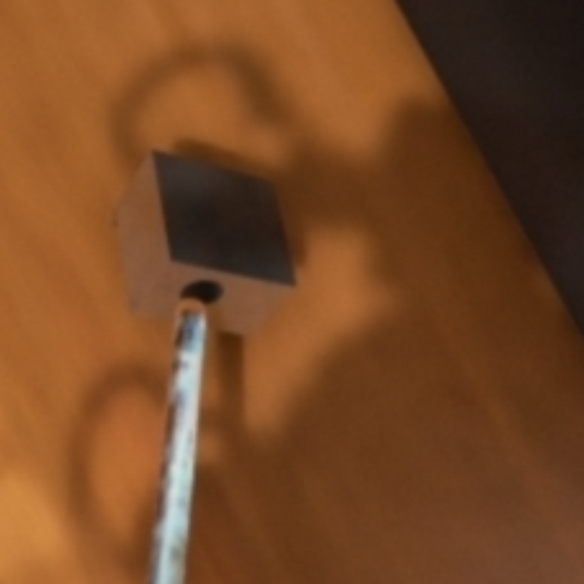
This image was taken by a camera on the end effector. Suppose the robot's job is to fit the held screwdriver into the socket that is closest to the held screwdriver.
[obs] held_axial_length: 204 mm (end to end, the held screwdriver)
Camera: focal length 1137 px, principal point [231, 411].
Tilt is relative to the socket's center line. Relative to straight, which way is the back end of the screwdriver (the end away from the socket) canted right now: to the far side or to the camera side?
Camera side
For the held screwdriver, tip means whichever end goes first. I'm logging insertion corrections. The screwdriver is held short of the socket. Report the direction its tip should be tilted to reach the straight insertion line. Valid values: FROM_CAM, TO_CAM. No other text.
TO_CAM
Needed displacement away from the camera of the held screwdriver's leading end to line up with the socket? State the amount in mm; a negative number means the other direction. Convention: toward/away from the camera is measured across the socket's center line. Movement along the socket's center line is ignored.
+9.6
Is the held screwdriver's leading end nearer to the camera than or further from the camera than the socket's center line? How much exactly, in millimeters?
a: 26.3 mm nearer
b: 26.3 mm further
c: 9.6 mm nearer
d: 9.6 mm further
c
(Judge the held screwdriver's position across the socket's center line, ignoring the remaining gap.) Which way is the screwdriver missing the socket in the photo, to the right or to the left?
It's missing it to the left.
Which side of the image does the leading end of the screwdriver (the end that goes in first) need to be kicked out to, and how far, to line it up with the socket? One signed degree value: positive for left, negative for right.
9°
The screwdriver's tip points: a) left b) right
b
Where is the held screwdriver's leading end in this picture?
[191, 305]
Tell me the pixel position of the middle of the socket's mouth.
[201, 293]
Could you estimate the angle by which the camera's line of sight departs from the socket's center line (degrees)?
54°
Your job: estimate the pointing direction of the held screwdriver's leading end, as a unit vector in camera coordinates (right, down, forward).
[0.01, -0.82, 0.57]
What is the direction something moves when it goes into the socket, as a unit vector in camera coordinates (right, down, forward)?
[-0.16, -0.85, 0.49]
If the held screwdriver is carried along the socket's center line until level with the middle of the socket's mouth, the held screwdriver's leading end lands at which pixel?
[185, 271]
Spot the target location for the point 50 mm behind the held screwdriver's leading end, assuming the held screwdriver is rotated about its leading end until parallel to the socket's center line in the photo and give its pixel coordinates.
[225, 503]
